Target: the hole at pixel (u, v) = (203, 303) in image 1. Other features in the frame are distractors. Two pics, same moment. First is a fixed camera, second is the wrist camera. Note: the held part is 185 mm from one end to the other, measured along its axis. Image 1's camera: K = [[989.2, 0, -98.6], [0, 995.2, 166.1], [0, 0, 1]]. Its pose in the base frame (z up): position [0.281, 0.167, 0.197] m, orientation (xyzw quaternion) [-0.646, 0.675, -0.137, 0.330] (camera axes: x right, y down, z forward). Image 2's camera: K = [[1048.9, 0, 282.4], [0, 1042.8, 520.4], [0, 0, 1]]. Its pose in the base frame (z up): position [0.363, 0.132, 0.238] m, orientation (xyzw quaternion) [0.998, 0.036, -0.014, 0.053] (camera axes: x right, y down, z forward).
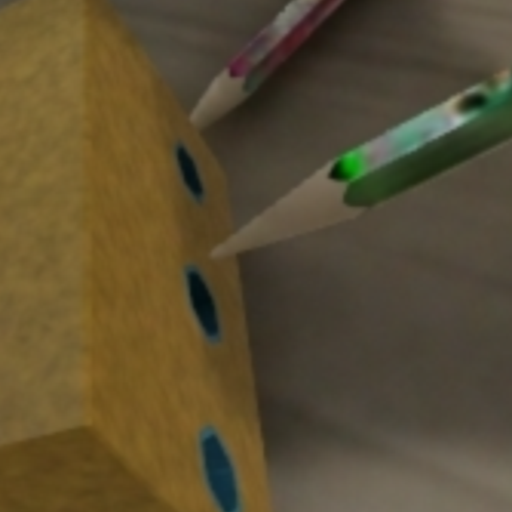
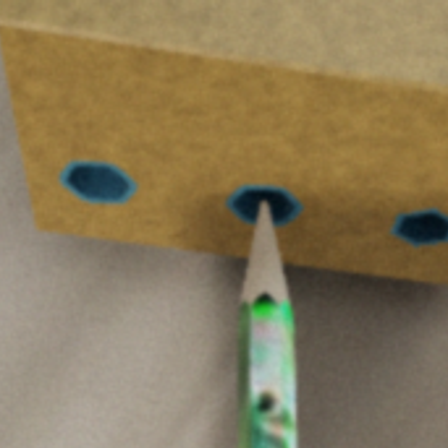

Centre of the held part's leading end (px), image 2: (264, 203)
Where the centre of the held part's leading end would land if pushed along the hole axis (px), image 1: (173, 268)
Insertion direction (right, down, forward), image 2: [0.08, -0.96, 0.26]
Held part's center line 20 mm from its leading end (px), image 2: (265, 320)
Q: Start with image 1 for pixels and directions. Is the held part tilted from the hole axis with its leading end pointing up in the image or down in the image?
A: Down
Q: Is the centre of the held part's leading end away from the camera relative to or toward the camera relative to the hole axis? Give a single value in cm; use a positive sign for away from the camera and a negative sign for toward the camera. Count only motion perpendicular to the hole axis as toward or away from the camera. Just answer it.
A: -0.75
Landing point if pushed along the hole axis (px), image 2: (267, 171)
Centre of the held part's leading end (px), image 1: (211, 256)
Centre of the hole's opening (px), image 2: (264, 206)
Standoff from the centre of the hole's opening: 0.53 cm
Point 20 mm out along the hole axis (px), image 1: (352, 260)
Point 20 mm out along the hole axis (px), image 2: (253, 324)
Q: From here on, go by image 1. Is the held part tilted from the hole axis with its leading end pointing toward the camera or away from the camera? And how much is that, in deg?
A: 4° away
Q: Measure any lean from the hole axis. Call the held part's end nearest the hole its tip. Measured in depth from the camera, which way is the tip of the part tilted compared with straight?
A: Away from the camera
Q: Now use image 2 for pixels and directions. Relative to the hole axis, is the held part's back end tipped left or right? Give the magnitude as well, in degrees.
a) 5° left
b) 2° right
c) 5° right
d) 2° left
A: c
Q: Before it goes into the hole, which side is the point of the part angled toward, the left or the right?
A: It's angled toward the left.
